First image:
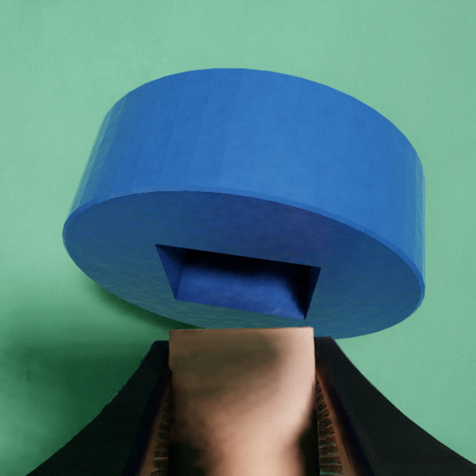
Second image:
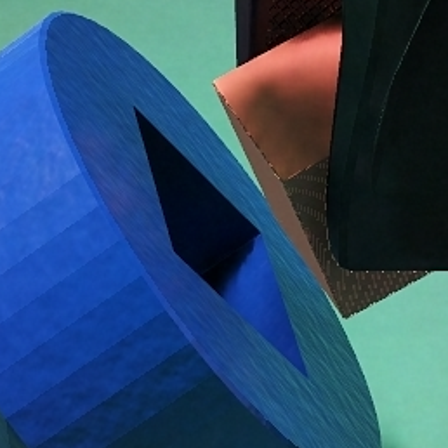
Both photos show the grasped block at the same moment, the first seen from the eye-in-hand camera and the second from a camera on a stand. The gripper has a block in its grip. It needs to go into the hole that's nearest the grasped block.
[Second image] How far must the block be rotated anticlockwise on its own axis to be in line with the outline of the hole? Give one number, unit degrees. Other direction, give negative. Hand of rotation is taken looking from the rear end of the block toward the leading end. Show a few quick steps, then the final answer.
Across its leading end, its midline runs from (244, 129) to (307, 267)
Matched to the hole, that would run from (244, 129) to (307, 267)
So it's rolled about 0°
Answer: 0
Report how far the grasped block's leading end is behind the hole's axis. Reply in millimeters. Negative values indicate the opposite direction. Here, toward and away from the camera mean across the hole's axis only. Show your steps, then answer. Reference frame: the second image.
The second image: leading end at (277, 200), hole at (220, 241)
The first image: leading end at (242, 329), hole at (238, 285)
Let g be the gap along the axis, d the offset away from the second image's camera, and s the offset downward in the second image
s ≈ -0.3 mm
In the second image it looks 10.7 mm out along the axis: 0.97 g + 0.25 d = 10.7
In the first image it looks 2.9 mm across the axis (right is positive): 0.84 d - 0.55 s = 2.9
Solving: g = 10.2 mm, d = 3.3 mm
Answer: 3.3
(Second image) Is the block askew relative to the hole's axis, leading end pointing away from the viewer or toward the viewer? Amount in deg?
Toward, 18°
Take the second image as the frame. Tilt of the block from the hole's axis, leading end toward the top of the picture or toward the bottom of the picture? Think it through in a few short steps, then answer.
Leading end at (277, 200)
10 mm back along its center line: (334, 169)
If it were straight, that would be at (330, 163)
The difference has a component of 6.9 px toward the bottom of the picture
At about 6.55 px/mm, that's 6.9 / 6.55 = 1.1 mm
Its rear end leans asin(1.1 / 10) = 6° that way, so its leading end points toward the top of the picture
Answer: Up
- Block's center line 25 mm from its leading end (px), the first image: (244, 440)
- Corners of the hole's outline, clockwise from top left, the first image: (154, 243), (321, 267), (305, 319), (175, 300)
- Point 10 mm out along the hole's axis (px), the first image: (231, 324)
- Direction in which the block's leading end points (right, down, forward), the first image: [-0.02, -0.98, 0.20]
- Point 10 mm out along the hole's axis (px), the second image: (272, 205)
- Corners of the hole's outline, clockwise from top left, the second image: (132, 104), (261, 232), (309, 381), (173, 251)
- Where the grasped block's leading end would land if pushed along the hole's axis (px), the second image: (223, 237)
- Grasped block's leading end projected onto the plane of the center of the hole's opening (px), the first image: (249, 290)
